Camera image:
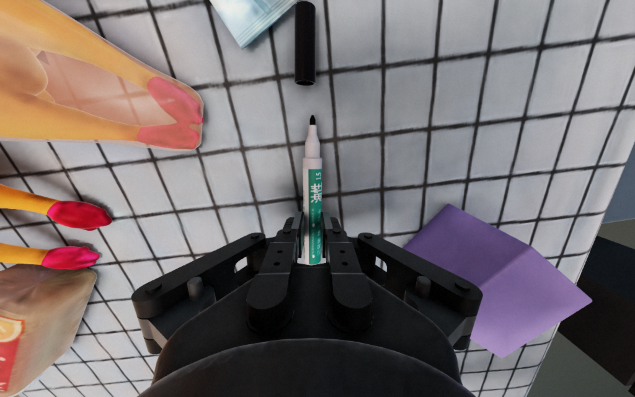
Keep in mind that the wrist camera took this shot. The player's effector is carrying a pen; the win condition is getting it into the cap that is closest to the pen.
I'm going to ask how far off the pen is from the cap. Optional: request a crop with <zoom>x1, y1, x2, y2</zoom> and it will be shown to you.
<zoom>250, 40, 350, 140</zoom>
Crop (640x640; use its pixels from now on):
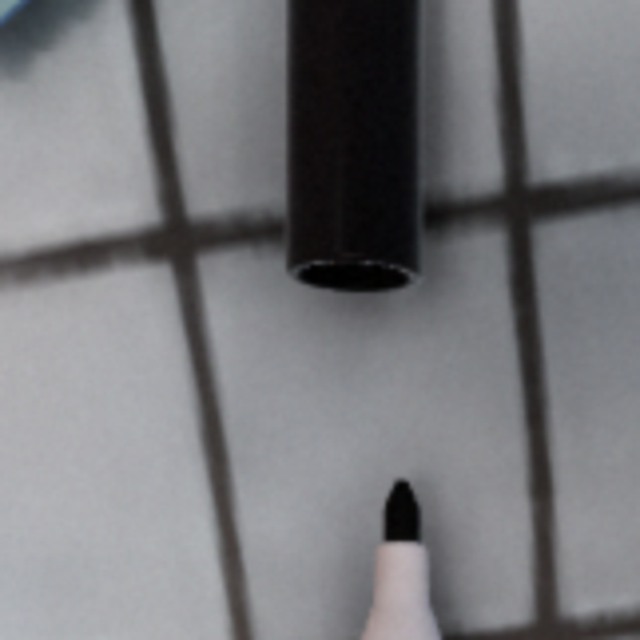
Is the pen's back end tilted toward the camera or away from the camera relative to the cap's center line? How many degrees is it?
Toward, 6 degrees
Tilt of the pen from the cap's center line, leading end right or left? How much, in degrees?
Left, 1 degree
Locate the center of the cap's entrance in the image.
(354, 277)
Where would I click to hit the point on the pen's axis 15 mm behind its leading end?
(401, 614)
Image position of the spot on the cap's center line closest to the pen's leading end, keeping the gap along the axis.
(354, 478)
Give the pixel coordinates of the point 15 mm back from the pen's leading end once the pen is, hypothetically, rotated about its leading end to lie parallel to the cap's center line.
(400, 615)
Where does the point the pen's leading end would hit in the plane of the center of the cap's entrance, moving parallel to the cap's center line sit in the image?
(404, 282)
